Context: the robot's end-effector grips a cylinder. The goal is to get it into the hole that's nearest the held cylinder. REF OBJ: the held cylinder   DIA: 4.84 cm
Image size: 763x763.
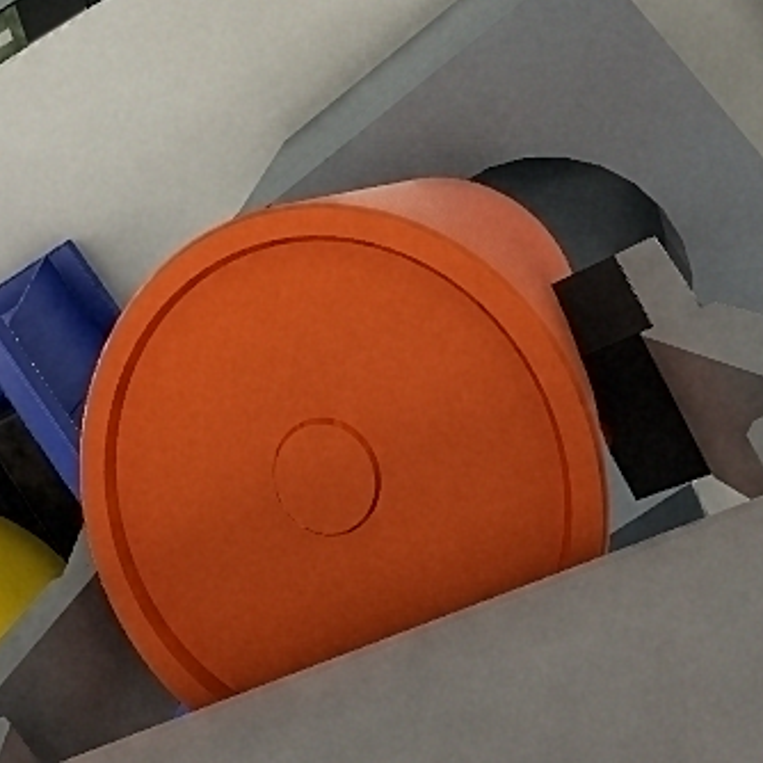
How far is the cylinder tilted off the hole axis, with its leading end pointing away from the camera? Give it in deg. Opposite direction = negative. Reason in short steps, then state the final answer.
Leading end at (442, 313)
50 mm back along its center line: (394, 379)
If it were straight, that would be at (443, 490)
The difference has a component of 103.9 px towards the camera
At about 7.41 px/mm, that's 103.9 / 7.41 = 14.0 mm
Its tail end leans asin(14.0 / 50) = 16° that way, so its leading end points away from the camera
Answer: 16
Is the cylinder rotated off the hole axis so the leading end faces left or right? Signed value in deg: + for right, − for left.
5
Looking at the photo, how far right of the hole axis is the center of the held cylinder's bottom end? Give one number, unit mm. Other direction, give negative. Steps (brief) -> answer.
Leading end at (442, 313), hole at (547, 292)
Gap along the axis ≈ 9.7 mm
Pushed straight in, it lands at (441, 290)
Its miss has a component of 104.2 px left
Scale that way ≈ 5.34 px/mm
Offset = 104.2 / 5.34 = 19.5 mm
Answer: -19.5
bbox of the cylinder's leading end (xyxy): [312, 177, 581, 454]
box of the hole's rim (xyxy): [407, 156, 694, 422]
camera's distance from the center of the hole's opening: 18.2 cm
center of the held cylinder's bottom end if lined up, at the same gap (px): (553, 315)
